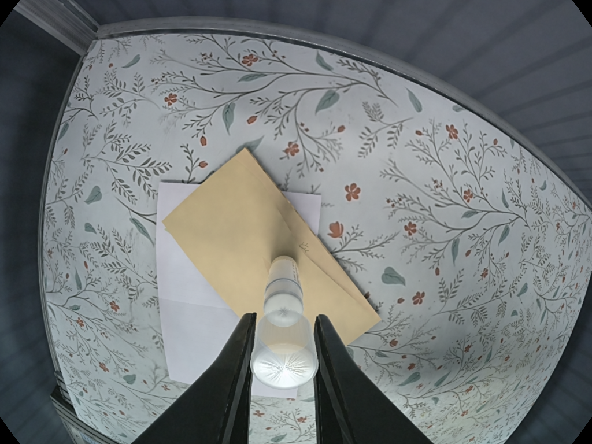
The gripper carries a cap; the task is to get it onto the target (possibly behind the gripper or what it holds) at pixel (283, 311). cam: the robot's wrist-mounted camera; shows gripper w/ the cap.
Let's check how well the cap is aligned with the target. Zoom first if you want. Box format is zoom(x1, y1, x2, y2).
zoom(230, 270, 370, 410)
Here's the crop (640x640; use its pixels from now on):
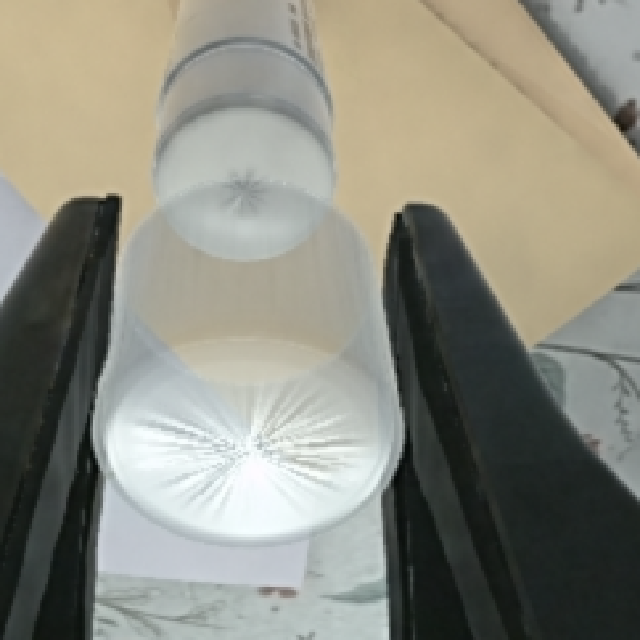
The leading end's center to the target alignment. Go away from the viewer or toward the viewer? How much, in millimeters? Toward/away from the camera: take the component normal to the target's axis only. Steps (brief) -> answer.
Leading end at (247, 288), target at (244, 191)
Gap along the axis ≈ 27.3 mm
Pushed straight on, it lands at (247, 176)
Its miss has a component of 15.1 px toward the viewer
Scale that way ≈ 7.24 px/mm
Offset = 15.1 / 7.24 = 2.1 mm
Answer: away, 2.1 mm
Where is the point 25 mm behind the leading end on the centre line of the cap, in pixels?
(247, 449)
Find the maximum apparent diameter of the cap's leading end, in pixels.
260 px
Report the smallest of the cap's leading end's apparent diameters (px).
210 px
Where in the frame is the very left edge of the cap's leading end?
(117, 284)
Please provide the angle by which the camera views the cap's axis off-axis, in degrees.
33°
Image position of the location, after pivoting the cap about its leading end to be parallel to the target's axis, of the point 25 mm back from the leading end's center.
(247, 440)
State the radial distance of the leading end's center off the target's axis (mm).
2.1 mm
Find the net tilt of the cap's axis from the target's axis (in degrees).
2°
